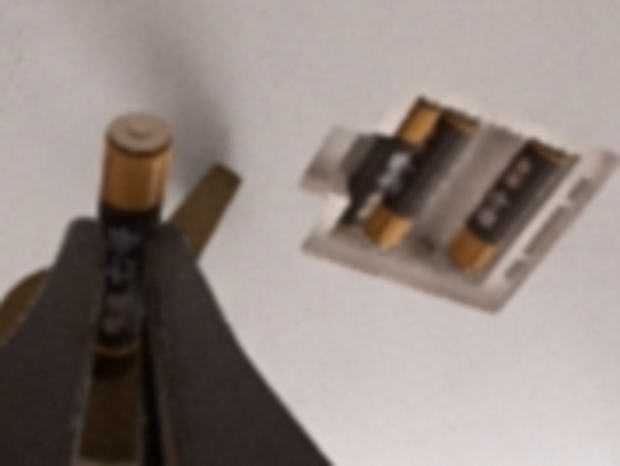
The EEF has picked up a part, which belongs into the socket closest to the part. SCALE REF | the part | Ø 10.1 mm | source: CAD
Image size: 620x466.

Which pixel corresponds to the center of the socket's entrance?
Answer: (104, 351)

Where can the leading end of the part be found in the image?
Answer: (113, 333)

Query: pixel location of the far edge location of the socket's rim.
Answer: (116, 328)

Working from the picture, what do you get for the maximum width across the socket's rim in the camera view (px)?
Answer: 67 px

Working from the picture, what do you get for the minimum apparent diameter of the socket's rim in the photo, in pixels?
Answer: 53 px

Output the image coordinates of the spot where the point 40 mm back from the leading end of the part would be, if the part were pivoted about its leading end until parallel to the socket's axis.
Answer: (202, 163)

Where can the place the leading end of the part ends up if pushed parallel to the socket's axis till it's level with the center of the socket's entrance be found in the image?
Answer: (103, 352)

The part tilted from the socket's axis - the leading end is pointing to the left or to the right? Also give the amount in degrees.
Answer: Right, 14 degrees

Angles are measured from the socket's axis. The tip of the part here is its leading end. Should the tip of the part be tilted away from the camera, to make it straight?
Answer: No
